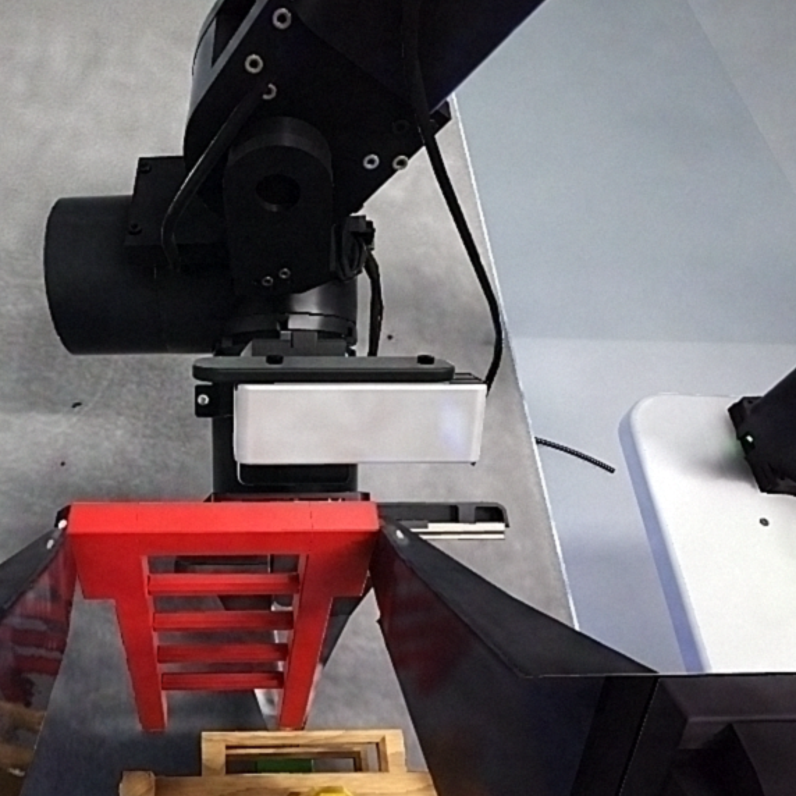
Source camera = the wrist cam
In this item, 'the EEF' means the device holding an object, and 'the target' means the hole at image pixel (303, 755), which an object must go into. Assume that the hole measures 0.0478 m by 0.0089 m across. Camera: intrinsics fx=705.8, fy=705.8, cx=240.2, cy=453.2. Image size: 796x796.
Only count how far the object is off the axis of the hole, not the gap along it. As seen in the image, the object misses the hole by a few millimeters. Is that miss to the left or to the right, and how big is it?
To the left, 25 mm
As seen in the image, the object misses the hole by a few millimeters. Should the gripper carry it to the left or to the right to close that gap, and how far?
To the right, 25 mm
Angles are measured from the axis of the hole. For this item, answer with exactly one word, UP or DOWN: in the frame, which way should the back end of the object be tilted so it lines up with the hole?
DOWN
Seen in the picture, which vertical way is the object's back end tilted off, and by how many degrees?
Up, 12°
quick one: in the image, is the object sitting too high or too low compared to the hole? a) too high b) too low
a
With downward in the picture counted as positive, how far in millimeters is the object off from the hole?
-7 mm
